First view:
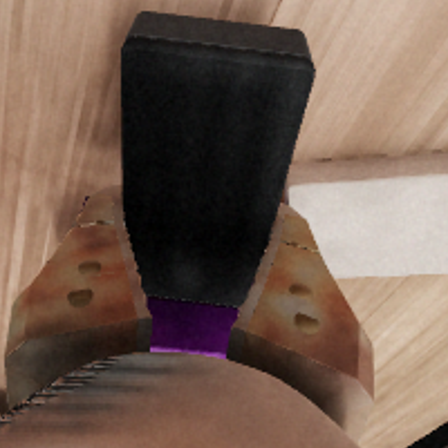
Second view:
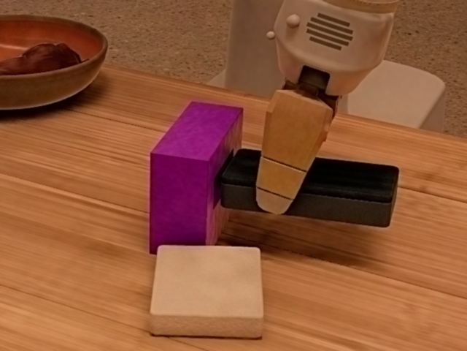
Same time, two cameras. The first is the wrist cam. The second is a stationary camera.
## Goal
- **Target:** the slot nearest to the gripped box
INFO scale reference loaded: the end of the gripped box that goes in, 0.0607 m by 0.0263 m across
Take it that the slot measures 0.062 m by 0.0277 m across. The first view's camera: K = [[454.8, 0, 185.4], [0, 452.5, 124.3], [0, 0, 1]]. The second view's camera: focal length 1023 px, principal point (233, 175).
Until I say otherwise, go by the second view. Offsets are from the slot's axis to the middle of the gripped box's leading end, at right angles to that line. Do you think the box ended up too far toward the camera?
Yes
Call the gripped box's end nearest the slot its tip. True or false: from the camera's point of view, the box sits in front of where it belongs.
True
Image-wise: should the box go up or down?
Down
